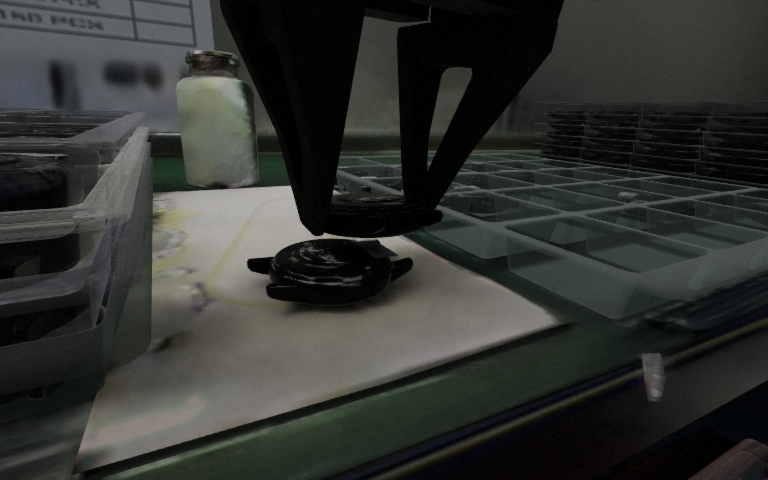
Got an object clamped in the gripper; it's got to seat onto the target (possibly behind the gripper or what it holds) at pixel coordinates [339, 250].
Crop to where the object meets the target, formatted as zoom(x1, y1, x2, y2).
zoom(220, 100, 460, 340)
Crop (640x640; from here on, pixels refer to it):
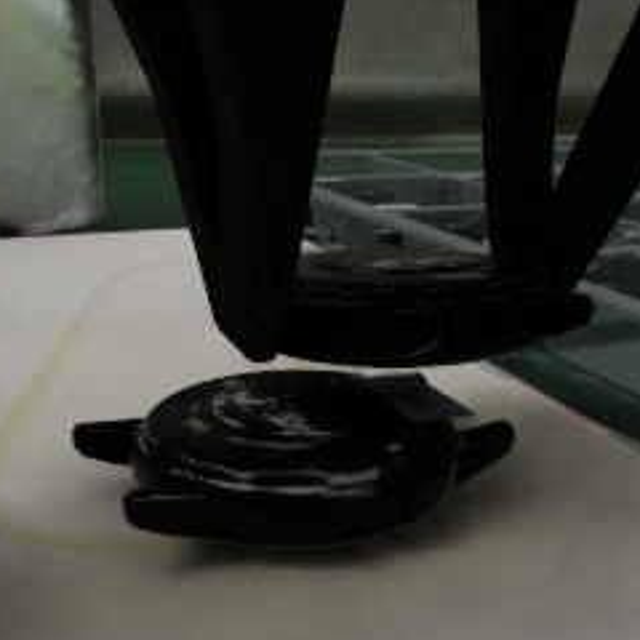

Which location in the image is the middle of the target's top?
(318, 402)

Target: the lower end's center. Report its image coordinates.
(397, 338)

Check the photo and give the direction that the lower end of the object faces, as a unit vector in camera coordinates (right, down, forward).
[0.00, 0.97, 0.23]

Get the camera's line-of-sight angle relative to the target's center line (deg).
70 degrees

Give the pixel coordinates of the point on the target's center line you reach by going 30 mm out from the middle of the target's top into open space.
(319, 184)

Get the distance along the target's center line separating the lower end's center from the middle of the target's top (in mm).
6.3 mm

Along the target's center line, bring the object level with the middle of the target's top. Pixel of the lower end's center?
(396, 378)

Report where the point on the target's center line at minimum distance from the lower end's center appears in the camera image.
(319, 359)

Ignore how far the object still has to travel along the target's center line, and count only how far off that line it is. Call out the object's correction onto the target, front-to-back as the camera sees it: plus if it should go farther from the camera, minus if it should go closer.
-11.0 mm

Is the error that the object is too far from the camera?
Yes

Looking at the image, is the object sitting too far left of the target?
No

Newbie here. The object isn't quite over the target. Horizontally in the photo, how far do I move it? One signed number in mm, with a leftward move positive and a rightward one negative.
+11.1 mm

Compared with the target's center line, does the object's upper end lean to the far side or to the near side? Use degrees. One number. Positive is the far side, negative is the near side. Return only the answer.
5

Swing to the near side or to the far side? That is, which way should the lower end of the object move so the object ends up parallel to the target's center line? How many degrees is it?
Far side, 5 degrees

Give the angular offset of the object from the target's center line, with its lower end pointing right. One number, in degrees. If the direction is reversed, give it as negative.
1
